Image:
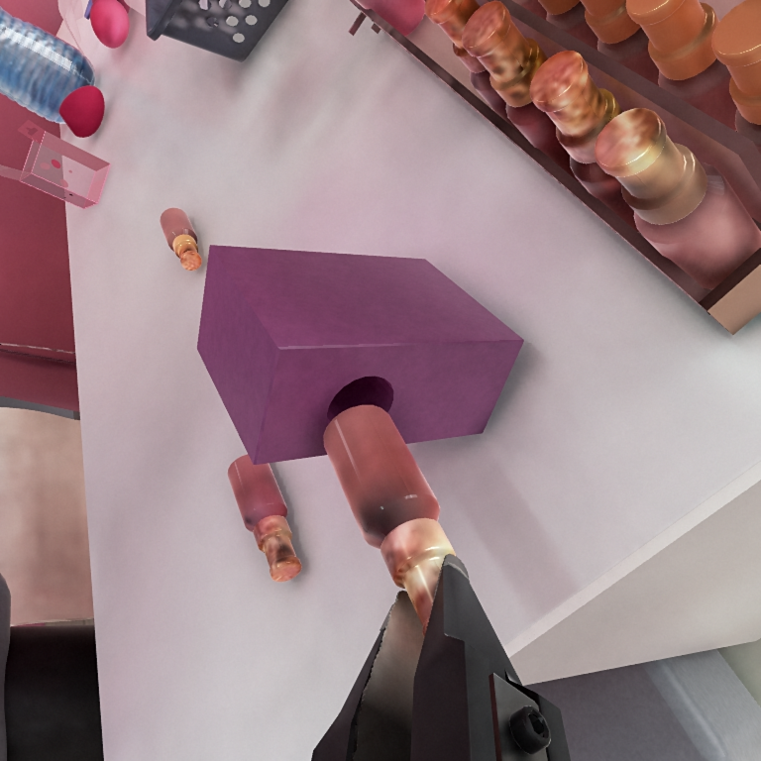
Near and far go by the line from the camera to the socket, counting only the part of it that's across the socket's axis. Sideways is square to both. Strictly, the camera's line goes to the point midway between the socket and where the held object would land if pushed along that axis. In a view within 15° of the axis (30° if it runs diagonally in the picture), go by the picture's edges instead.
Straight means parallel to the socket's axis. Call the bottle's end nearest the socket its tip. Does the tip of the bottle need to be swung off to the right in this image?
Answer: No.
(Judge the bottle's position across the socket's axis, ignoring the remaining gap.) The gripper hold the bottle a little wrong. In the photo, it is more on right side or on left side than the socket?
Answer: Left side
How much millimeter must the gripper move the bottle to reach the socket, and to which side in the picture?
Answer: 4.6 mm to the right
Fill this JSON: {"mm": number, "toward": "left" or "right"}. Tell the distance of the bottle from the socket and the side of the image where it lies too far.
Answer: {"mm": 4.6, "toward": "left"}
